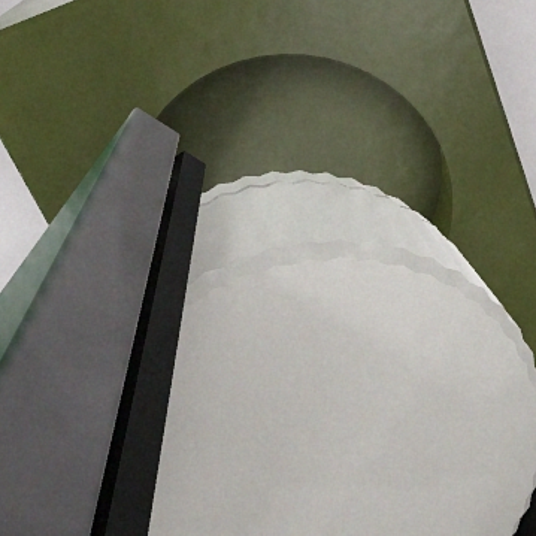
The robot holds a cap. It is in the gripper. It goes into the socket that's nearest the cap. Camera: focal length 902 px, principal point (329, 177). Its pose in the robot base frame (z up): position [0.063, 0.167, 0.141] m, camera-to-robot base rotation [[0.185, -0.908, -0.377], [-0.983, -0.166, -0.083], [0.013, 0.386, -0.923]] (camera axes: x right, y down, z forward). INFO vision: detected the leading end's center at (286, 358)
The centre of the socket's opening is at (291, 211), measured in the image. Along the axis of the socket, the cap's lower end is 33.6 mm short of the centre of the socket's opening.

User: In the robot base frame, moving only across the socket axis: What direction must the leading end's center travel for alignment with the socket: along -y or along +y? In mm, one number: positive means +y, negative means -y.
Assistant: 0.4

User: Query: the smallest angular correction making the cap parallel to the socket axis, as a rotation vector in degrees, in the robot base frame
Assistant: [-9, -7, 0]

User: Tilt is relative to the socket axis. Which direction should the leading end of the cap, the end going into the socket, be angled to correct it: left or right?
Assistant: right

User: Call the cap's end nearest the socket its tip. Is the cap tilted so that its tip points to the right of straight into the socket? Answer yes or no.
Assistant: no

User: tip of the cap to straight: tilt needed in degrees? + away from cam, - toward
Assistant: -6°

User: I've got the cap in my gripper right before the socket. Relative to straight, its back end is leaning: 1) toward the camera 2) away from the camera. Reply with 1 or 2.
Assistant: 1

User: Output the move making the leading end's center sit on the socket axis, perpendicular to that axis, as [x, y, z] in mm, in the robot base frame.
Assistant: [0.1, 0.4, 0.0]
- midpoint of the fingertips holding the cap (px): (310, 363)
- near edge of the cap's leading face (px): (293, 168)
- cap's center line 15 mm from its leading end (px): (313, 448)
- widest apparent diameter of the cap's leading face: 400 px
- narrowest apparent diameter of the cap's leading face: 348 px
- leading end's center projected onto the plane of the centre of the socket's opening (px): (294, 212)
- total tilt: 12°
